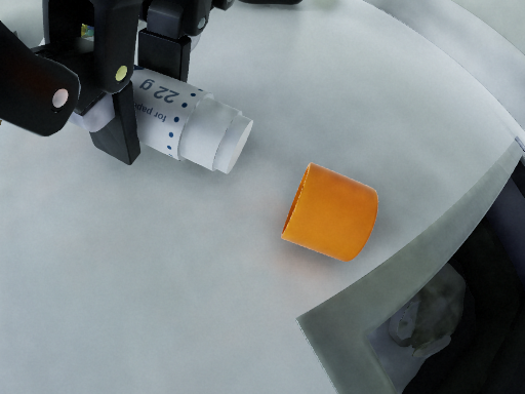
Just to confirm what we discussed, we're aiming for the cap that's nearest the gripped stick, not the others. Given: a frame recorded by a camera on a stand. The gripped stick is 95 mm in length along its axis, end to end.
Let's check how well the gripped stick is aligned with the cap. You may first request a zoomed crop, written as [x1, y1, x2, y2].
[120, 50, 380, 310]
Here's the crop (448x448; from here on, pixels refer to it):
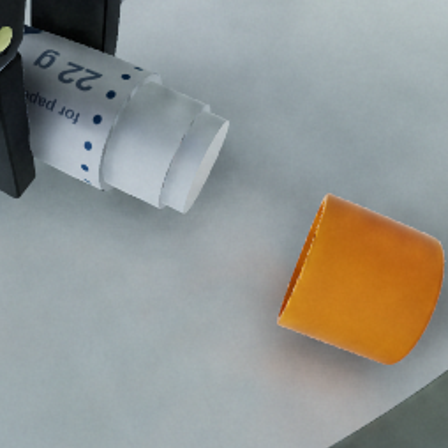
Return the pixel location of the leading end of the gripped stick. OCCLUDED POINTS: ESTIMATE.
(206, 167)
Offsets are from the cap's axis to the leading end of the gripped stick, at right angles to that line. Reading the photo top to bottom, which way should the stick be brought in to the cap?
Toward the bottom
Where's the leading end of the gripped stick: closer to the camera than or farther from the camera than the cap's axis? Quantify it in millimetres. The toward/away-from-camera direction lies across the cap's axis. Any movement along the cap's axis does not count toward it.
Unclear from this view: somewhere between 6 mm closer and 12 mm farther. I'd look again from closer, or from another side.
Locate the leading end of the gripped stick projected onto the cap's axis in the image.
(185, 213)
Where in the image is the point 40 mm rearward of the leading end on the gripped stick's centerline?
(49, 97)
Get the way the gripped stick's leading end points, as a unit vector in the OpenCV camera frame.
[0.90, 0.43, 0.05]
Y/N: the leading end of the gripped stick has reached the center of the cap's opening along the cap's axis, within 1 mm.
No
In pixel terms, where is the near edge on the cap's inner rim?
(304, 263)
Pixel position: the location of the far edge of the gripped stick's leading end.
(210, 171)
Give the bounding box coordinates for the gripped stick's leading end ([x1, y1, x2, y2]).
[183, 120, 228, 213]
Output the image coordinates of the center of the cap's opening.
(302, 258)
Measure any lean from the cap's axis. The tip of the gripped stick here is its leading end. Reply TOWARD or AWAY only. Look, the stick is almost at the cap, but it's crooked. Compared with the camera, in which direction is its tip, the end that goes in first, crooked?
AWAY
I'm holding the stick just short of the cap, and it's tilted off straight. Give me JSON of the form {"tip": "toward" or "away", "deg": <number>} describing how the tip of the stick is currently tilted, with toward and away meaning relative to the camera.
{"tip": "away", "deg": 7}
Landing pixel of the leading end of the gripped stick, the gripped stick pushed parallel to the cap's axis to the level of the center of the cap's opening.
(319, 209)
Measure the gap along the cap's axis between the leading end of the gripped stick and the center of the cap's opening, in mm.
25 mm
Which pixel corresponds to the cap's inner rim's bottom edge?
(279, 316)
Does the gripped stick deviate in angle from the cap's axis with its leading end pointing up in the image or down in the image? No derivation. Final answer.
Down
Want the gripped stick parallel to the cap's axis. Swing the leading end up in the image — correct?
Yes
